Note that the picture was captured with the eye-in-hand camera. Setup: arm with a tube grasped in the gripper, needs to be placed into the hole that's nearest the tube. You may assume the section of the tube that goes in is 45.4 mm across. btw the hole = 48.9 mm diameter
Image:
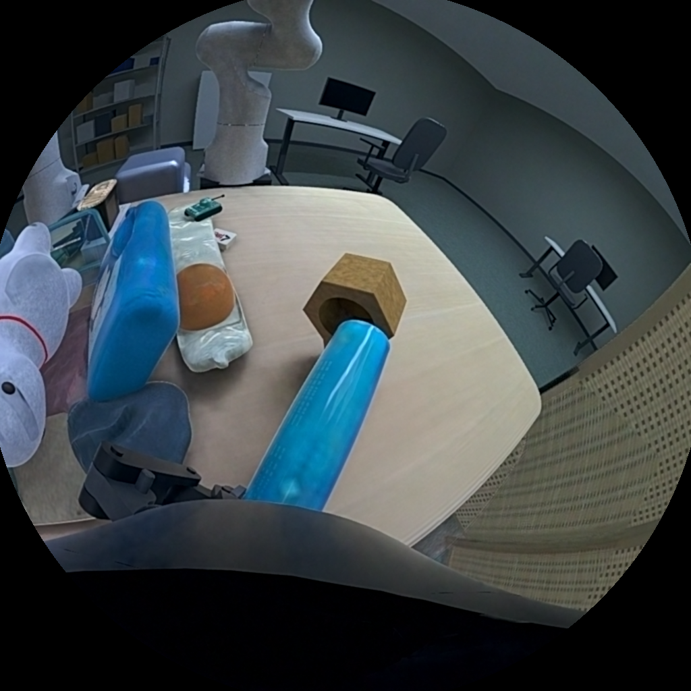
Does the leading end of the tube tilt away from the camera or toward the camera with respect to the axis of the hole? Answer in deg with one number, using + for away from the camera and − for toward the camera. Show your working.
If it were straight, the tube would be seen about 49° from end-on
It's seen about 56° from end-on
Its back end leans 56 - 49 = 7° away from the camera, so its leading end points toward the camera
Final answer: -7
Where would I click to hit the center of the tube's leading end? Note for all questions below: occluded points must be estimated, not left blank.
(363, 339)
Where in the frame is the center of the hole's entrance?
(345, 322)
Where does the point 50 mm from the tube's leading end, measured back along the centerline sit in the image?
(337, 394)
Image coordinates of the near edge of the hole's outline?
(355, 301)
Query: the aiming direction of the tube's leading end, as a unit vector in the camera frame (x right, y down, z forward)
[0.40, -0.76, 0.52]
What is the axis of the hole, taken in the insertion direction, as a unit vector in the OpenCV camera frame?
[0.38, -0.70, 0.61]
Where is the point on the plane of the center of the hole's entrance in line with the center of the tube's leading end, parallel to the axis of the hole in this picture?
(367, 331)
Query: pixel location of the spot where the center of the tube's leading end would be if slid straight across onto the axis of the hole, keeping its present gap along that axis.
(341, 329)
